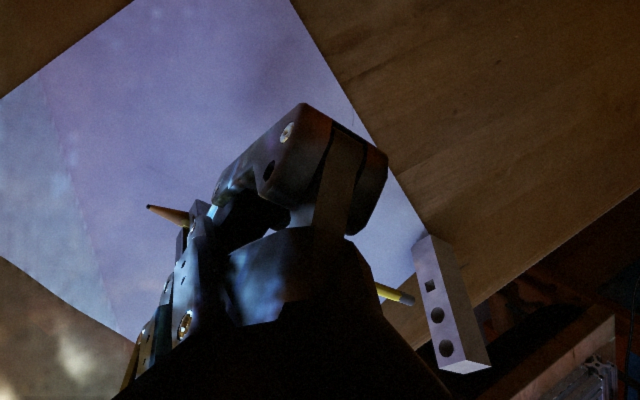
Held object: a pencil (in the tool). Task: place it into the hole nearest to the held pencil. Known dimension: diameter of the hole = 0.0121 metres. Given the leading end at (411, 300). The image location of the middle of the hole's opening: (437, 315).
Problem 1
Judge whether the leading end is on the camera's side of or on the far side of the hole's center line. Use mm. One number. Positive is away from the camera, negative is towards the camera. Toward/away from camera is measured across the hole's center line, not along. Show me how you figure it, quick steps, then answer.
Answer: Leading end at (411, 300), hole at (437, 315)
Gap along the axis ≈ 32.5 mm
Pushed straight in, it lands at (441, 311)
Its miss has a component of 2.6 px towards the camera
Scale that way ≈ 1.16 px/mm
Offset = 2.6 / 1.16 = 2.2 mm
Answer: -2.2

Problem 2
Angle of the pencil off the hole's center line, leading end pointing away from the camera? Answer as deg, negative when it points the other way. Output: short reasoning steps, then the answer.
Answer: Leading end at (411, 300)
50 mm back along its center line: (358, 281)
If it were straight, that would be at (357, 281)
The difference has a component of 0.7 px towards the camera
At about 1.03 px/mm, that's 0.7 / 1.03 = 0.7 mm
Its back end leans asin(0.7 / 50) = 1° that way, so its leading end points away from the camera
Answer: 1

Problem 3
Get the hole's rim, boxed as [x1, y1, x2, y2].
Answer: [430, 307, 444, 323]

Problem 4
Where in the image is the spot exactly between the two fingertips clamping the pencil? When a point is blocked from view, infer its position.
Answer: (206, 225)

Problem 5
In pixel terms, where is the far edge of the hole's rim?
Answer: (431, 312)

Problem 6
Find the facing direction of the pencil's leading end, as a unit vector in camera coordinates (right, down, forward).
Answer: [0.79, 0.38, 0.49]

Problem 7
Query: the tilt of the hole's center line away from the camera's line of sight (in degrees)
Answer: 38°

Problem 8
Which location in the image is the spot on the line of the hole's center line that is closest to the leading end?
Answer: (407, 305)
